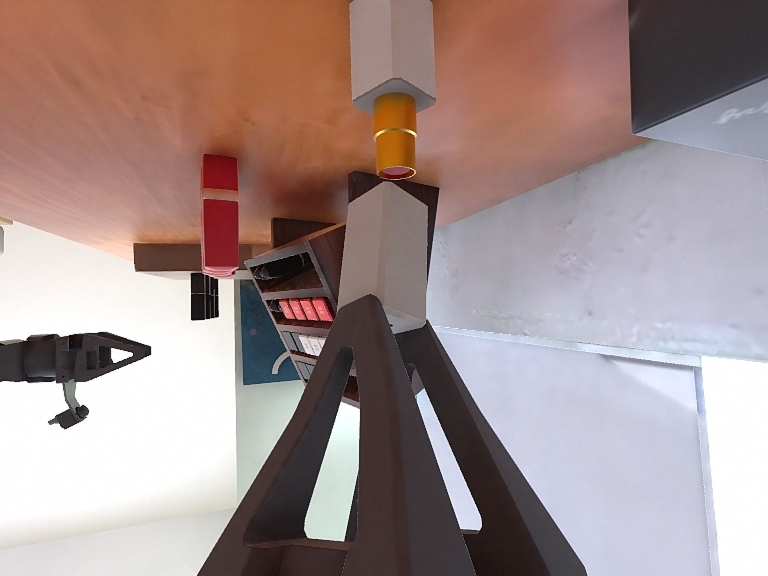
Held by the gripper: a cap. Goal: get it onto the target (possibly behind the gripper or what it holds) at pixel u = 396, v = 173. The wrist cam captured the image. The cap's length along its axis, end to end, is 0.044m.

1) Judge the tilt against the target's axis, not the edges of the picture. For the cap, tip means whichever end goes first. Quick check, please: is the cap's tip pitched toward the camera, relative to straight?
No

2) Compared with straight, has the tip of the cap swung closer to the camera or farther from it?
farther

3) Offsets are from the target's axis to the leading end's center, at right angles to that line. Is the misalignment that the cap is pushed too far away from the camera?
Yes

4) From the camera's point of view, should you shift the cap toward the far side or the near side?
The near side

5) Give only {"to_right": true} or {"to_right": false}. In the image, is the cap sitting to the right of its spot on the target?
{"to_right": false}

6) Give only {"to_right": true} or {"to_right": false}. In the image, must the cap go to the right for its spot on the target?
{"to_right": true}

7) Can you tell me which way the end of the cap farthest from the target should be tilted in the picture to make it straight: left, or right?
Right
